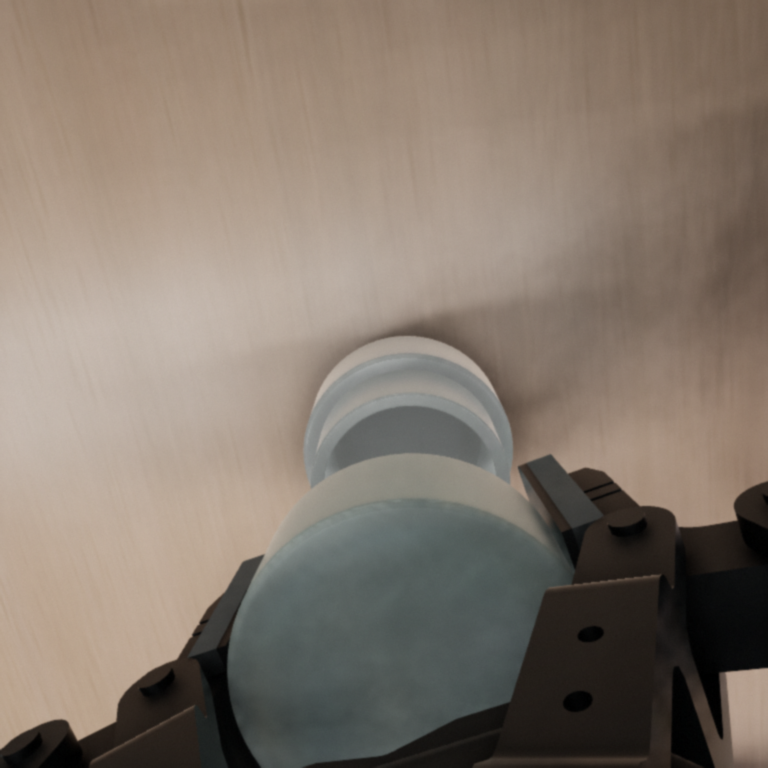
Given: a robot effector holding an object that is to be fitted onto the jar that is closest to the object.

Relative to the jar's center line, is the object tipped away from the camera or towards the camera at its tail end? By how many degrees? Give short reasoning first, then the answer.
If it were straight, the object would be seen about 34° from end-on
It's seen about 28° from end-on
Its tail end leans 34 - 28 = 6° towards the camera, so its leading end points away from the camera
Answer: Towards, 6 deg
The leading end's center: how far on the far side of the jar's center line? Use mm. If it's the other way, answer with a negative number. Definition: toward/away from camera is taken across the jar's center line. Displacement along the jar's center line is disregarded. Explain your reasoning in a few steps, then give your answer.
Leading end at (413, 601), jar at (410, 488)
Gap along the axis ≈ 35.0 mm
Pushed straight on, it lands at (407, 508)
Its miss has a component of 20.0 px away from the camera
Scale that way ≈ 4.12 px/mm
Offset = 20.0 / 4.12 = 4.9 mm
Answer: +4.9
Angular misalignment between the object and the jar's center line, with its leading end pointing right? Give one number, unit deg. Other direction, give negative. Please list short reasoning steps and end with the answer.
Leading end at (413, 601)
20 mm back along its center line: (414, 669)
If it were straight, that would be at (417, 683)
The difference has a component of 2.6 px left
At about 6.91 px/mm, that's 2.6 / 6.91 = 0.4 mm
Its tail end leans asin(0.4 / 20) = 1° that way, so its leading end points right
Answer: +1
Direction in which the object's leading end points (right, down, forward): [0.03, -0.18, 0.98]
